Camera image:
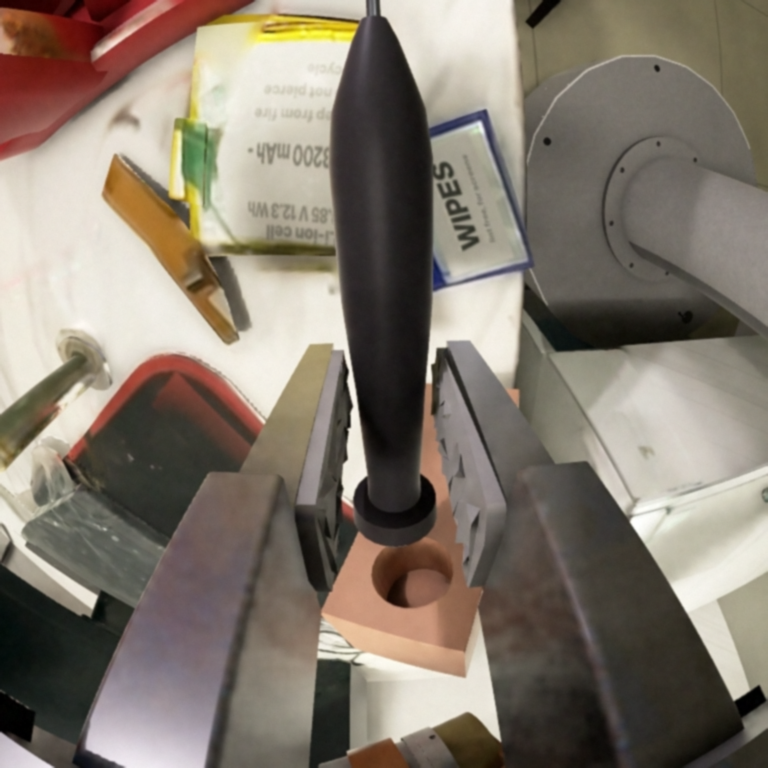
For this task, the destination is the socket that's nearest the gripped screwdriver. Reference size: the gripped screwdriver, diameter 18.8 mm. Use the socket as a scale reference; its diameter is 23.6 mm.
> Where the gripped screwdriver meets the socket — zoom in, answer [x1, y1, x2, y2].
[150, 200, 610, 660]
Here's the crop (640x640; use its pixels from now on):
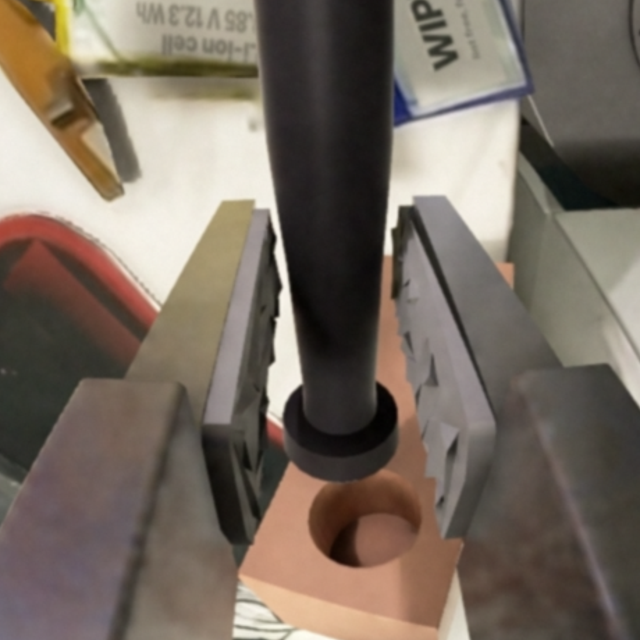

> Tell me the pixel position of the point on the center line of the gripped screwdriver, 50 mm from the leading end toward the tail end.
(329, 156)

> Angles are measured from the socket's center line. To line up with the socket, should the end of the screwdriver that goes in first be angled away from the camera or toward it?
away

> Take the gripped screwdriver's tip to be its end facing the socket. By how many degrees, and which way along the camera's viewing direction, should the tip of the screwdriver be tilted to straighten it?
2° away from the camera

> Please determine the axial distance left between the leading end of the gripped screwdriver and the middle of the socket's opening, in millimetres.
27.8 mm

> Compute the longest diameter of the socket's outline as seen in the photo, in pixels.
115 px

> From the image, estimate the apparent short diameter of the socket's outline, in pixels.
99 px

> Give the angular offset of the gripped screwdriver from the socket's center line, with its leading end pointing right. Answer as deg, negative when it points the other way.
-9

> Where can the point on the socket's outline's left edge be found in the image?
(308, 531)

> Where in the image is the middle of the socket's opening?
(364, 515)

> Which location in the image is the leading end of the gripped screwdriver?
(341, 443)

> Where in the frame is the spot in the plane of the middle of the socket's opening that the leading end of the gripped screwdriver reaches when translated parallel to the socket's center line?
(363, 514)
